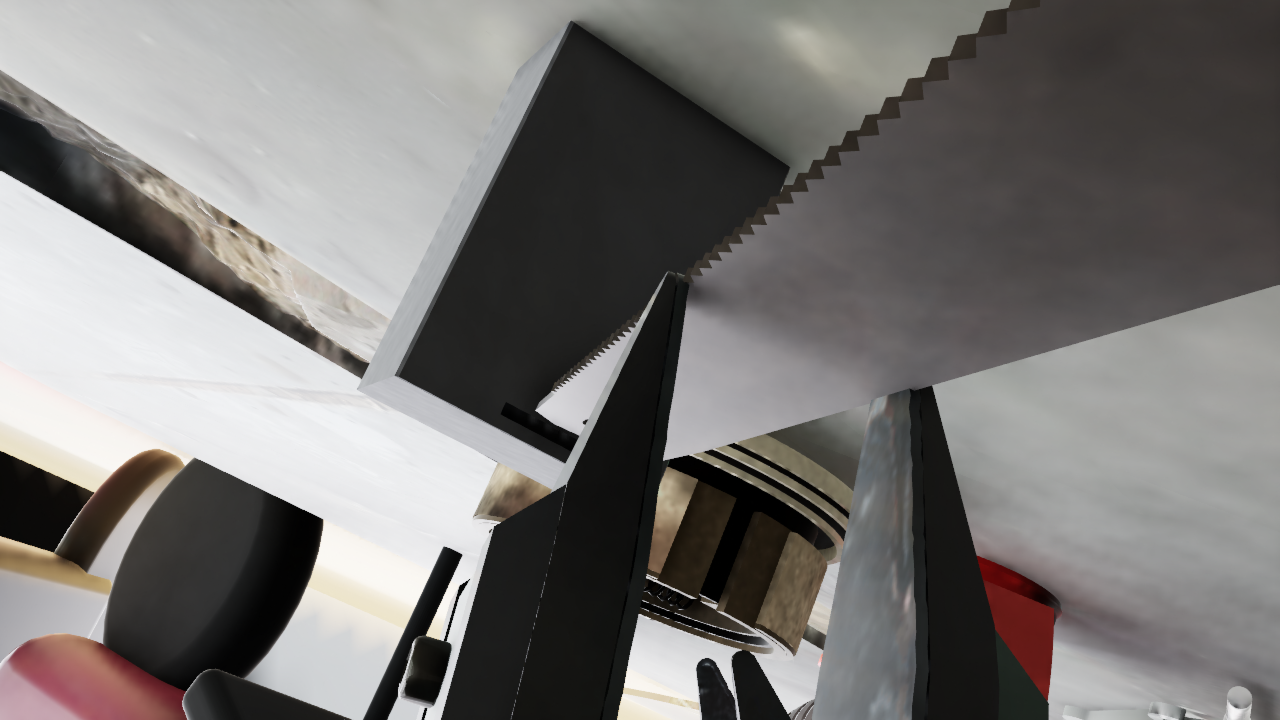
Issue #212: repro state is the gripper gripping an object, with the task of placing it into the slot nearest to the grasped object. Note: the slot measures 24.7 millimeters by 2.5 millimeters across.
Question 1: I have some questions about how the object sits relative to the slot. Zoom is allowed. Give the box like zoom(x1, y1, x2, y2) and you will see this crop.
zoom(340, 180, 880, 720)
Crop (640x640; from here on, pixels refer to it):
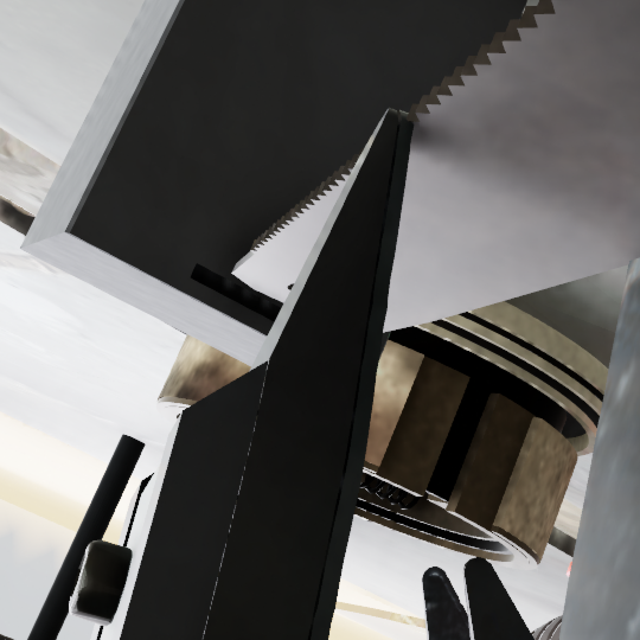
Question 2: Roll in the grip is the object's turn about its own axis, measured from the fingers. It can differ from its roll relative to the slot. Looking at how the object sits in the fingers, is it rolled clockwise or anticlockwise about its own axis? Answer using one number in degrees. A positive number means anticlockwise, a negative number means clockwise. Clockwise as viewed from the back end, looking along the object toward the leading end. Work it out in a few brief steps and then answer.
Across its leading end, its midline runs from (247, 280) to (344, 325)
Square in the fingers, that would run from (245, 286) to (346, 319)
So it's rolled about 7° clockwise
Final answer: -7
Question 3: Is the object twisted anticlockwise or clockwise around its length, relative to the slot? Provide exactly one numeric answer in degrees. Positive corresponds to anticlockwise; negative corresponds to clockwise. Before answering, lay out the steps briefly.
Across its leading end, its midline runs from (247, 280) to (344, 325)
Matched to the slot, that would run from (247, 280) to (343, 325)
So it's rolled about 1° anticlockwise
Final answer: +1
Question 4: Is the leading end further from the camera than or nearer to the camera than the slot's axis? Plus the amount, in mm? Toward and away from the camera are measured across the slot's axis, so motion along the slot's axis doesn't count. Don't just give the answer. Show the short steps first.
Leading end at (296, 303), slot at (260, 305)
Gap along the axis ≈ 4.7 mm
Pushed straight in, it lands at (284, 304)
Its miss has a component of 23.9 px further from the camera
Scale that way ≈ 5.85 px/mm
Offset = 23.9 / 5.85 = 4.1 mm
Final answer: further, 4.1 mm
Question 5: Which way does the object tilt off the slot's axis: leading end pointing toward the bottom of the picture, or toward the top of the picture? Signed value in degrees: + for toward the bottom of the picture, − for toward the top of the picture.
+4
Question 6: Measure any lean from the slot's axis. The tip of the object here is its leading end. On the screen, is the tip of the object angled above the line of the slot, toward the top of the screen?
No
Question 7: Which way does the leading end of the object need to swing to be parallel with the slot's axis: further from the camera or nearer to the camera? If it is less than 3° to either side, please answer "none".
nearer
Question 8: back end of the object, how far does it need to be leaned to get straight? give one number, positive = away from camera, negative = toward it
+12°
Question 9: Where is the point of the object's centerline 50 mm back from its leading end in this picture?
(371, 265)
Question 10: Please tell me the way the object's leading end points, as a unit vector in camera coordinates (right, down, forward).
[-0.23, 0.15, 0.96]
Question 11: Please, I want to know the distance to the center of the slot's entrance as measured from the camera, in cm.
22.7 cm
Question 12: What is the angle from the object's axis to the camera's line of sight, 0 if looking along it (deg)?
12°
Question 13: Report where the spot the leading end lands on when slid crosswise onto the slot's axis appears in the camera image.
(271, 304)
